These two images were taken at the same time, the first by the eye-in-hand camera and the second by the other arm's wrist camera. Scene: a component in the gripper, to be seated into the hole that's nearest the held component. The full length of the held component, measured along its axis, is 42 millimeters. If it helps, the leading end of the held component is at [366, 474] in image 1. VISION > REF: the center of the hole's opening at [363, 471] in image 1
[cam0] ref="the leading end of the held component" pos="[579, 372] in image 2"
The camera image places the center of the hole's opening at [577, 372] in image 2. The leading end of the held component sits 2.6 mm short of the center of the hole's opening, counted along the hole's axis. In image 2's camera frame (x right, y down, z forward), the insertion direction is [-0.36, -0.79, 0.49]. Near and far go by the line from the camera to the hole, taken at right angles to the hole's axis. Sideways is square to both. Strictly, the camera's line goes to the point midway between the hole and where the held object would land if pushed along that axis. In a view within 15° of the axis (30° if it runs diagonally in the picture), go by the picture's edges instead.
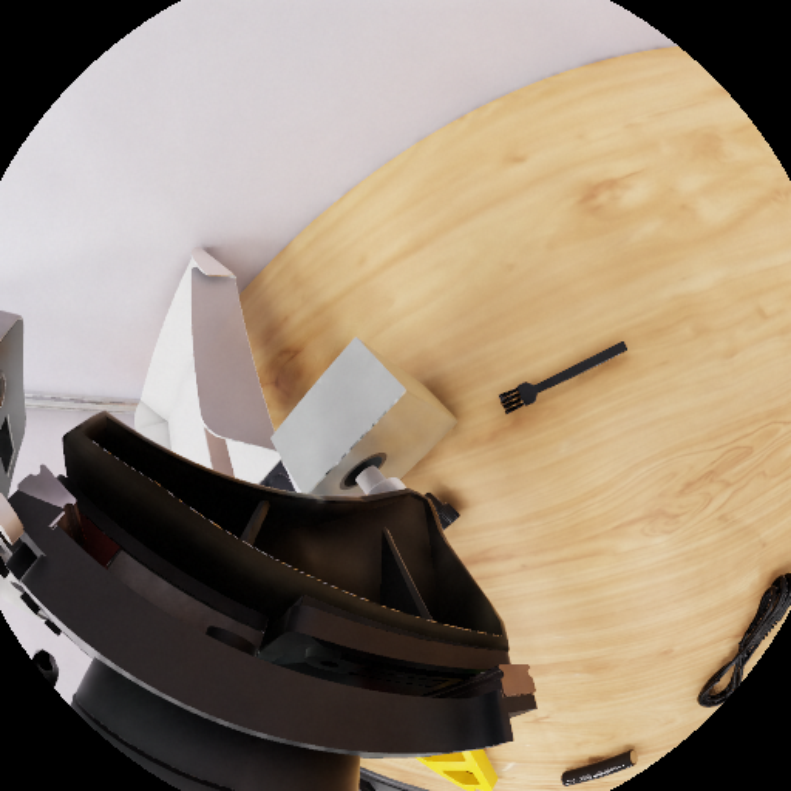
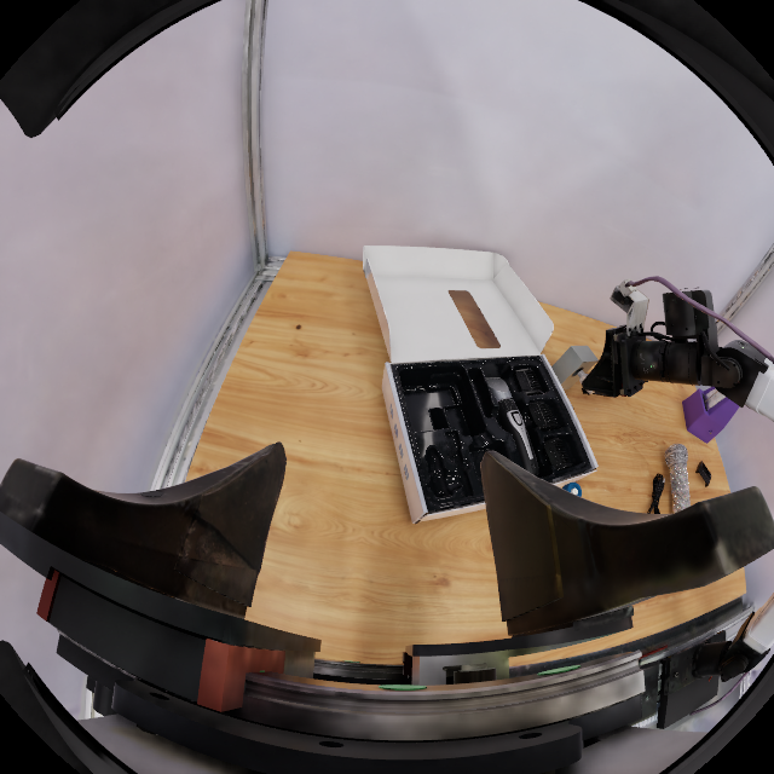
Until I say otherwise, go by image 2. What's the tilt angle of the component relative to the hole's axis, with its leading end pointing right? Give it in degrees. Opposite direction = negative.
-3
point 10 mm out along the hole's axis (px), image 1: [375, 487]
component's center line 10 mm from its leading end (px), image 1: [378, 489]
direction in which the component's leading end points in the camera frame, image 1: [-0.61, -0.62, 0.49]
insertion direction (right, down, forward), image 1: [-0.60, -0.66, 0.45]
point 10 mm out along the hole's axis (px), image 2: [580, 376]
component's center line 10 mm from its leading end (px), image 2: [583, 376]
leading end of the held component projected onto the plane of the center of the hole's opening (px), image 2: [578, 371]
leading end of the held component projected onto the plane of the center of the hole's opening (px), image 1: [363, 470]
